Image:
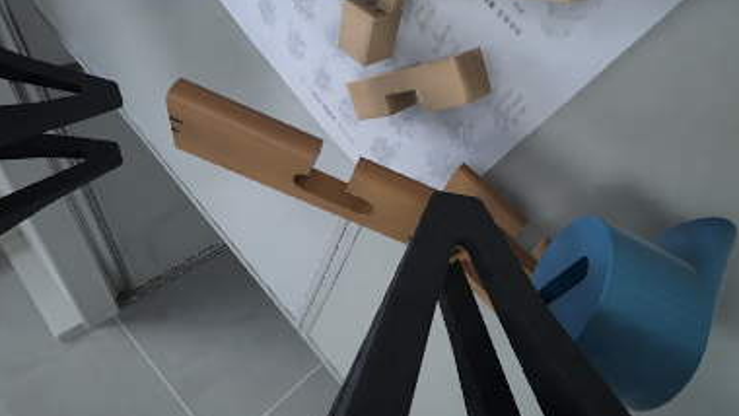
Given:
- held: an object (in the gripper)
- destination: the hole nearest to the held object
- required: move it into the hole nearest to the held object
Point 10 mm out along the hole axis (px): (531, 270)

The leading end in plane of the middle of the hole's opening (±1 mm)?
No

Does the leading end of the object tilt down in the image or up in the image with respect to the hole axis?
Up

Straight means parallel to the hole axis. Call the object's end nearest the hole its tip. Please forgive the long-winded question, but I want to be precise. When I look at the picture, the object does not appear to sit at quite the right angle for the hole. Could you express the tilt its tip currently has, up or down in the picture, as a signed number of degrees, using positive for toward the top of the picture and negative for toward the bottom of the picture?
+3.7°
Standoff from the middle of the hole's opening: 3.19 cm

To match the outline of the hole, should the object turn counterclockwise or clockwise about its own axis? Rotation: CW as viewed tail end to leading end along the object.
Counterclockwise
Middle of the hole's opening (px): (560, 284)
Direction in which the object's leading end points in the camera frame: [0.91, 0.40, 0.11]
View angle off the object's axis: 73.4°

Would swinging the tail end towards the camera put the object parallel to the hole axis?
No

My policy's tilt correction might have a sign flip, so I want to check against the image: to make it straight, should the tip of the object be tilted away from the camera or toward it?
The tip should be tilted toward the camera.

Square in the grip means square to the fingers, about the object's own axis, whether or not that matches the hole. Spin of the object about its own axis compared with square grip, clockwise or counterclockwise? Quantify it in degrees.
Clockwise, 1.8°
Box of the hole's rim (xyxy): [535, 255, 588, 311]
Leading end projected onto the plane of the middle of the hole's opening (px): (559, 285)
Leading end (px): (468, 239)
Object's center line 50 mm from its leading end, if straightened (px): (323, 165)

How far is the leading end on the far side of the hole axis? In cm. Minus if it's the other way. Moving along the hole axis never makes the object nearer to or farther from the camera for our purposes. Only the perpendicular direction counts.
-0.02
